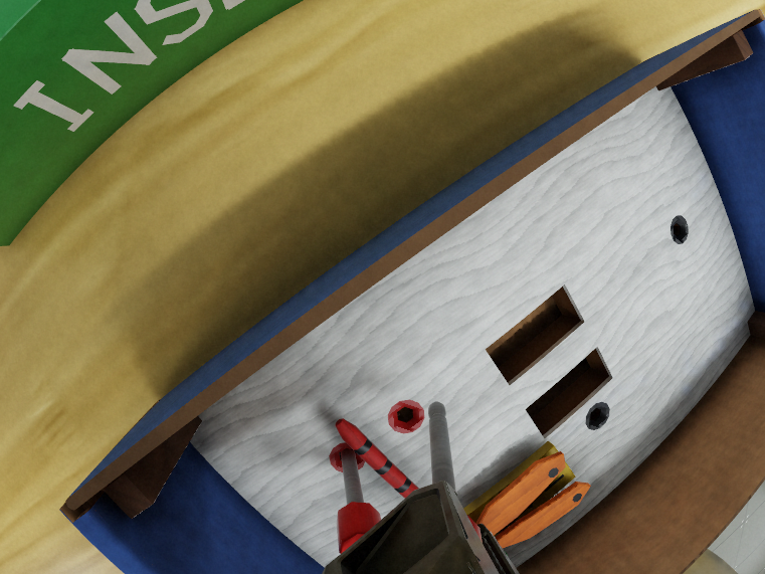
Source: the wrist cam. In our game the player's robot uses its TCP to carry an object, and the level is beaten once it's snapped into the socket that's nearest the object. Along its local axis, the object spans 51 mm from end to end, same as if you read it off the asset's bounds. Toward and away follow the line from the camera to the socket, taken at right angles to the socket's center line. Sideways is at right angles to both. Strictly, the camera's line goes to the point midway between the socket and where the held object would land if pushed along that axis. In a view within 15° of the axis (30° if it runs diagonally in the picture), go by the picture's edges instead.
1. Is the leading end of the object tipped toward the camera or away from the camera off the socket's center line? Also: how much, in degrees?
1° toward
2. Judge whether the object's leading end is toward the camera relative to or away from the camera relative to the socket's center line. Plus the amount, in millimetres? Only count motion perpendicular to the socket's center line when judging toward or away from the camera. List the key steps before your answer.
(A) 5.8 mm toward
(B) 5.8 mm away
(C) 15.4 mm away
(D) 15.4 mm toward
Leading end at (436,403), socket at (406,417)
Gap along the axis ≈ 13.2 mm
Pushed straight in, it lands at (423,385)
Its miss has a component of 19.5 px toward the camera
Scale that way ≈ 3.35 px/mm
Offset = 19.5 / 3.35 = 5.8 mm
So: A
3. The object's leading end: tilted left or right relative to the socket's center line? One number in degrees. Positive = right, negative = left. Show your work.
Leading end at (436,403)
20 mm back along its center line: (441,454)
If it were straight, that would be at (463,441)
The difference has a component of 25.9 px left
At about 5.18 px/mm, that's 25.9 / 5.18 = 5.0 mm
Its back end leans asin(5.0 / 20) = 14° that way, so its leading end points right
So: 14
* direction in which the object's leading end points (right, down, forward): [-0.01, -0.23, 0.97]
